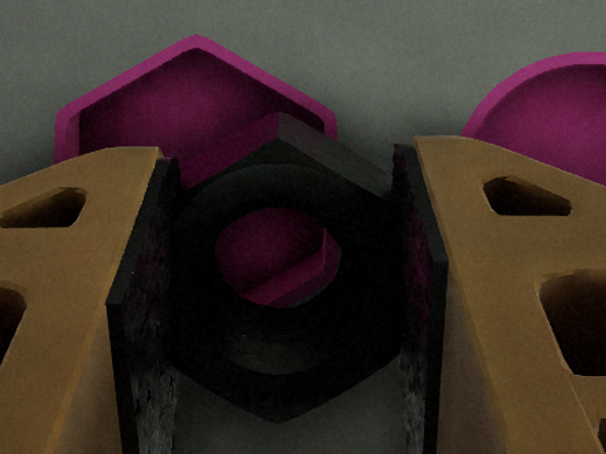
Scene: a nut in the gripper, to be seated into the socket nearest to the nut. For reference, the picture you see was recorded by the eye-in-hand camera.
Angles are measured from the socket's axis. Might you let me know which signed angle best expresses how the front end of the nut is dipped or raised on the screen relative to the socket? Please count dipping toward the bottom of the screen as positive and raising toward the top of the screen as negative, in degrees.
-3°

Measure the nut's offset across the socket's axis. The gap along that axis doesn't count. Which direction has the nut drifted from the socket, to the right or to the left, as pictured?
It has drifted to the right.

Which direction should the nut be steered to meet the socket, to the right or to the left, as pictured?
It should be steered to the left.

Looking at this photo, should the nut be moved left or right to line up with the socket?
It should be moved left.

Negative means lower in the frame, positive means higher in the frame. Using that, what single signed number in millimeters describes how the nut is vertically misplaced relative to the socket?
-2.5 mm

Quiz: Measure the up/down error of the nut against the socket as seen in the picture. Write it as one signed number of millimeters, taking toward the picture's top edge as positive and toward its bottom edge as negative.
-2.5 mm

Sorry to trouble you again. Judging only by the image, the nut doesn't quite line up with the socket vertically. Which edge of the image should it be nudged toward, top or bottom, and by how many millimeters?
Top, 2.5 mm
